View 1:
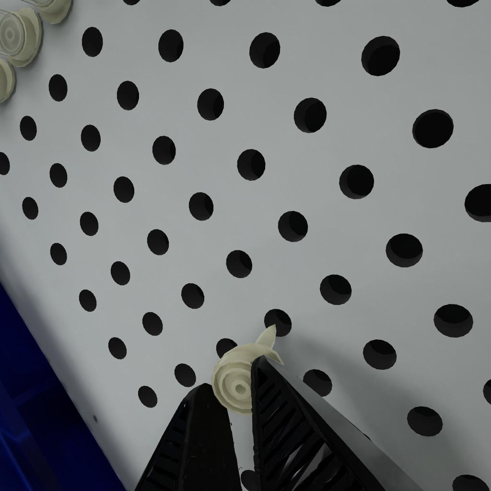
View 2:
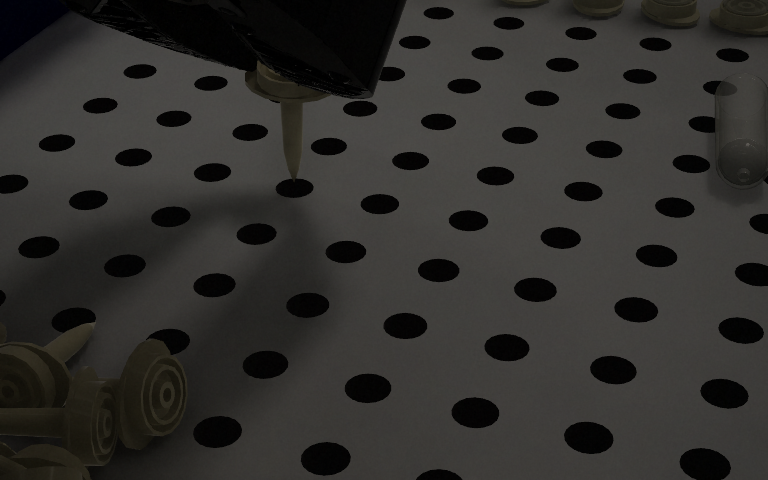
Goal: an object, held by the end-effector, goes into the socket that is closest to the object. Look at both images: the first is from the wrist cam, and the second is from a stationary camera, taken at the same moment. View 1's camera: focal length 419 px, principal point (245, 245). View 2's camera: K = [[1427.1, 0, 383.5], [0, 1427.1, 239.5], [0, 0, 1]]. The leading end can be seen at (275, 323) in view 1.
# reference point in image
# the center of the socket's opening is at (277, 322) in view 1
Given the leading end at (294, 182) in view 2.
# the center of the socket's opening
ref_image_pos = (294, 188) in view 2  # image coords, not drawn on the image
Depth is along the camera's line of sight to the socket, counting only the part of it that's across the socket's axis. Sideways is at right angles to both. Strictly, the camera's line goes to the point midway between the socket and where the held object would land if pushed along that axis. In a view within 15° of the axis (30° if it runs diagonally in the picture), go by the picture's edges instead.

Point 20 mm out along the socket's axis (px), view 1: (254, 347)
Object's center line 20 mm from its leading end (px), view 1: (259, 353)
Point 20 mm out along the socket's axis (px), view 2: (291, 122)
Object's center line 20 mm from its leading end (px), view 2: (292, 122)
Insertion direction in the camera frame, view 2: [0.01, 0.84, 0.54]
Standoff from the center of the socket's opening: 1.4 mm
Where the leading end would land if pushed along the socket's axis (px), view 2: (294, 187)
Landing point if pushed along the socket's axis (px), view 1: (276, 322)

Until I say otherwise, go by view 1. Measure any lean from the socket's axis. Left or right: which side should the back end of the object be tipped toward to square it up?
Left

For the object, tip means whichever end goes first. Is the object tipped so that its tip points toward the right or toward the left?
Its tip points toward the left.
